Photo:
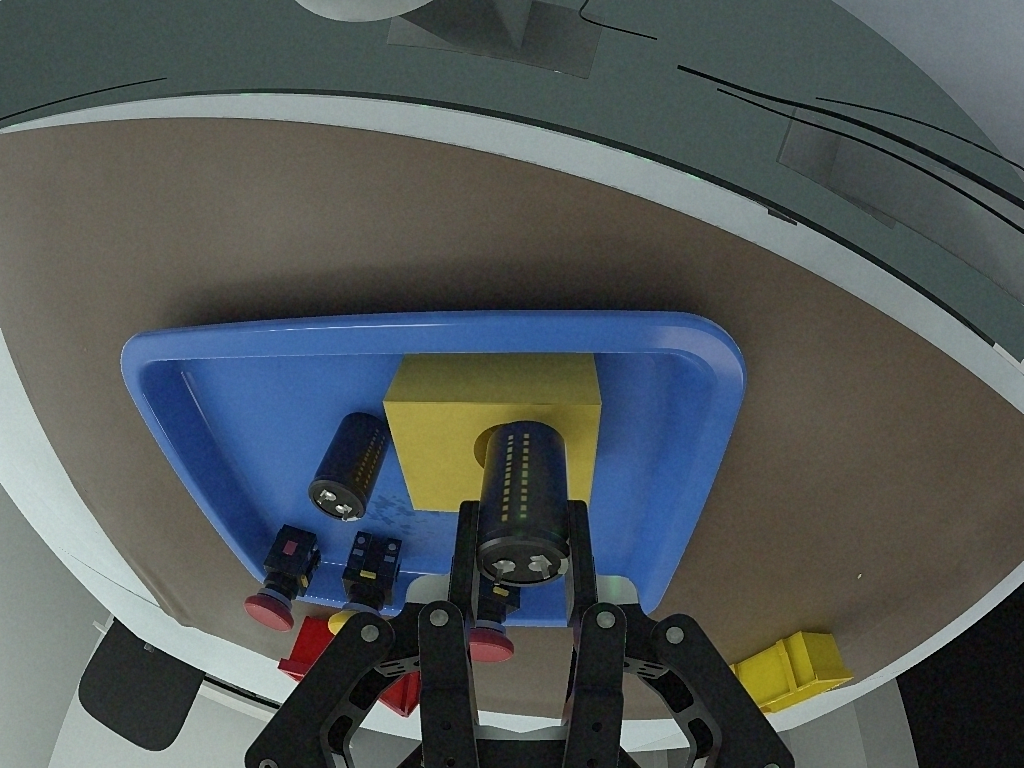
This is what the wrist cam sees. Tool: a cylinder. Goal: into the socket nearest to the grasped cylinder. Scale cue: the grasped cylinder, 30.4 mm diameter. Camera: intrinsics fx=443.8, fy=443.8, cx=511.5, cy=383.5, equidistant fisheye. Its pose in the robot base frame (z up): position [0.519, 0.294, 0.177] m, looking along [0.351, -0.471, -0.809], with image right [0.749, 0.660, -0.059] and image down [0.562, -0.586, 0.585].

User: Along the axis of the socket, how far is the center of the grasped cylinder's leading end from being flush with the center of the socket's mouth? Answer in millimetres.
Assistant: 12.3 mm

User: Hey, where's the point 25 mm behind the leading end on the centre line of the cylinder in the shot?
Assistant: (524, 498)

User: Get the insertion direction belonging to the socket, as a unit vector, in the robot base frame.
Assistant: [0.00, 0.00, -1.00]

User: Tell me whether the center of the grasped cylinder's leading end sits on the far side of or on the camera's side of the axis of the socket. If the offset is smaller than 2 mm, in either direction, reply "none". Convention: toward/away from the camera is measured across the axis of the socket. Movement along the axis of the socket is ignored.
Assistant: camera's side

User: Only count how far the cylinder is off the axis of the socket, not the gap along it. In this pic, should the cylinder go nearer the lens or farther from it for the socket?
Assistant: Farther

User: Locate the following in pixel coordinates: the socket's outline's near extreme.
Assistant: (514, 423)

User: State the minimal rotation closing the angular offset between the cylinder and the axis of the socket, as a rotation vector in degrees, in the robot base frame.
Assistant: [0, 0, 0]

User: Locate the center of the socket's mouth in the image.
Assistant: (512, 453)

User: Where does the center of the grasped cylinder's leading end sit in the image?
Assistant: (526, 448)

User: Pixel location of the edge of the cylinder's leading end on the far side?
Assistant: (524, 474)

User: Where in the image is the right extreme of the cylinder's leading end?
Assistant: (565, 450)

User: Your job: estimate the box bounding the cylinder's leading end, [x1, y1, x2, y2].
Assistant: [487, 418, 566, 474]

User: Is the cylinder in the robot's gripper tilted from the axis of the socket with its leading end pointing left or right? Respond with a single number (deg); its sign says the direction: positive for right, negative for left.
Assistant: -0.5

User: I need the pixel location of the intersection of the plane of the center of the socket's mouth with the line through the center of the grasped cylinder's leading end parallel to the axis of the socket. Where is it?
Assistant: (527, 427)

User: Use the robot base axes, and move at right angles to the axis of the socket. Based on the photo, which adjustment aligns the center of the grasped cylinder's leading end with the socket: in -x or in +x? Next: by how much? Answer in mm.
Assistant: 5.3 mm +x

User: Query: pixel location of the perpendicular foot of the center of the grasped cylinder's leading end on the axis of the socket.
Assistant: (511, 473)

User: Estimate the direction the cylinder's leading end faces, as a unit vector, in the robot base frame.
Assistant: [-0.01, 0.00, -1.00]

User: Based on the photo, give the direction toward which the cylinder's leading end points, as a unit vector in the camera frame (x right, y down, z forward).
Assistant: [0.05, -0.59, 0.81]
